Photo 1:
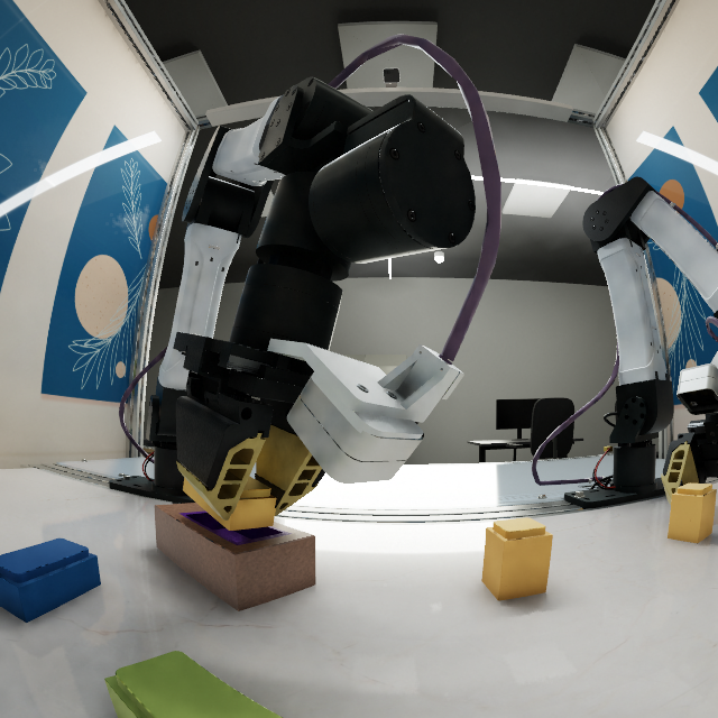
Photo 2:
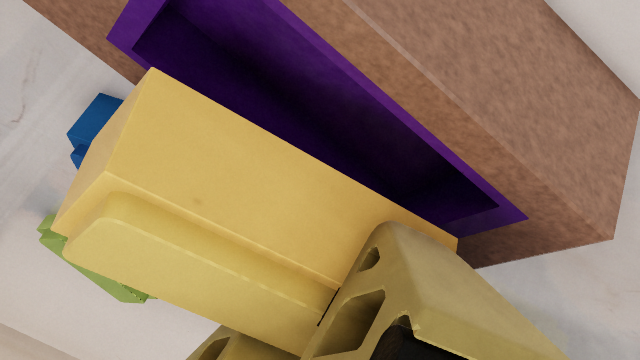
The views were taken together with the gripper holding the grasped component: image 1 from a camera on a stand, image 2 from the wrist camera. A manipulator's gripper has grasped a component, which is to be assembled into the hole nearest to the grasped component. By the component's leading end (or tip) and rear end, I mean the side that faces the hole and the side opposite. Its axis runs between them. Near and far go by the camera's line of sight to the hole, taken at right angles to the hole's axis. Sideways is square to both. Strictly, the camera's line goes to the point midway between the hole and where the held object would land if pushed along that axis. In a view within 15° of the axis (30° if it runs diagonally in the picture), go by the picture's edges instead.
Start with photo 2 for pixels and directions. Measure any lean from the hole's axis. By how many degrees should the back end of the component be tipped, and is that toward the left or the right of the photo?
11°, toward the left.

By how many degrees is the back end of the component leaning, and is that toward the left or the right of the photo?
11°, toward the right.

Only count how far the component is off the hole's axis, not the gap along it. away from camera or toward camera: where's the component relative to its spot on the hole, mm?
away from camera, 6.2 mm
